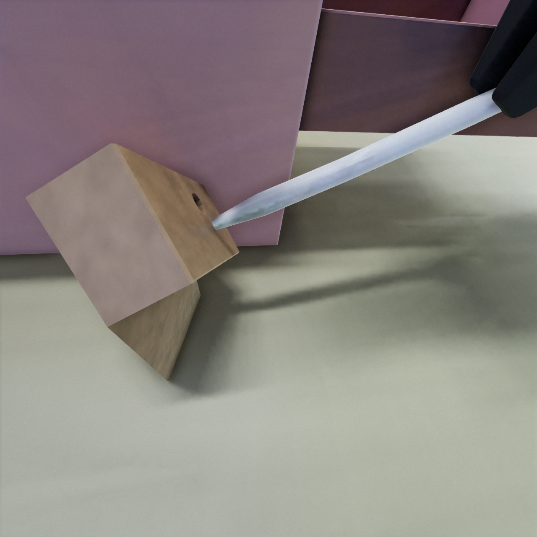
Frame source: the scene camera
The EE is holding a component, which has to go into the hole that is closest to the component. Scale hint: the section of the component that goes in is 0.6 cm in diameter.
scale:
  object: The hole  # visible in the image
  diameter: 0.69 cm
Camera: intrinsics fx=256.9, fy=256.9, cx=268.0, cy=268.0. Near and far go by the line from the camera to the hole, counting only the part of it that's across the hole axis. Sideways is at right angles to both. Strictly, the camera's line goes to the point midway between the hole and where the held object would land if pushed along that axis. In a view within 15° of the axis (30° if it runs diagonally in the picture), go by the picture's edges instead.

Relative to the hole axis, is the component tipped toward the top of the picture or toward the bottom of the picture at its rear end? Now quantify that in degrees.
down, 4.9°
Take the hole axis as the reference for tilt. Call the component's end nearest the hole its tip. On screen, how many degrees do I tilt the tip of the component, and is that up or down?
4.9°, down
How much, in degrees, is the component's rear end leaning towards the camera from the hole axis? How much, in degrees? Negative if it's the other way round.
-5.3
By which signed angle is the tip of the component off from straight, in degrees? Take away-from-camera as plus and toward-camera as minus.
-5.3°
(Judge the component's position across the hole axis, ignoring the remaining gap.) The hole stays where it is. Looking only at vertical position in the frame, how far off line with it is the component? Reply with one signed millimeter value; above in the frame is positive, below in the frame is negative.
-7 mm
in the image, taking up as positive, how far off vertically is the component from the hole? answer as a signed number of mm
-7 mm
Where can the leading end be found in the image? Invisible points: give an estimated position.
(213, 225)
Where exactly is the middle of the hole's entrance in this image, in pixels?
(199, 203)
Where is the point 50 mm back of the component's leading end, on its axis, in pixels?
(373, 154)
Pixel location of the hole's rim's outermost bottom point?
(205, 214)
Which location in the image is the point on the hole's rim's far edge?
(201, 202)
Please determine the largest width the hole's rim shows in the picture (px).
25 px
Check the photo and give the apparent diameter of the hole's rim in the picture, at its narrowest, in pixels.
6 px
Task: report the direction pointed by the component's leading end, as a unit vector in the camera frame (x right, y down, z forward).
[-0.92, 0.40, 0.02]
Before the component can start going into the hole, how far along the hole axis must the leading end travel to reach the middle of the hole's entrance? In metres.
0.001 m
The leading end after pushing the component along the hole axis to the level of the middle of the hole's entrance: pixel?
(210, 226)
